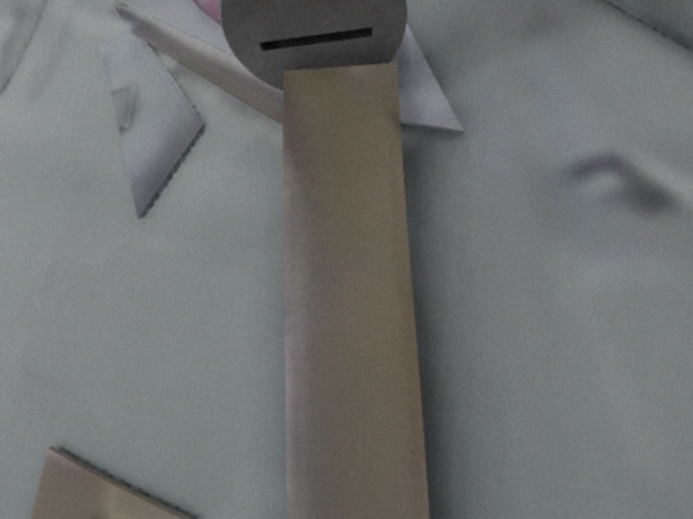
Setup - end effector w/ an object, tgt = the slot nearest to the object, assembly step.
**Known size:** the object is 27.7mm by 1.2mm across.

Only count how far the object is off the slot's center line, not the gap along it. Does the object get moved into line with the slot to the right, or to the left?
left

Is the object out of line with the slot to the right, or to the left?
right

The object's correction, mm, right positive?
-5.7 mm

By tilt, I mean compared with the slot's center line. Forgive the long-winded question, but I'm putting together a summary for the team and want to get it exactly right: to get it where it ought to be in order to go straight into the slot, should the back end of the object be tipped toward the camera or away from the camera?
Toward

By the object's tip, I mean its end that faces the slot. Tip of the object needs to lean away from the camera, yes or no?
Yes

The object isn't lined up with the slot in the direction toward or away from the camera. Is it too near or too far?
Too near

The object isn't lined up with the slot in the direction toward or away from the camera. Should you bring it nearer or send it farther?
Farther
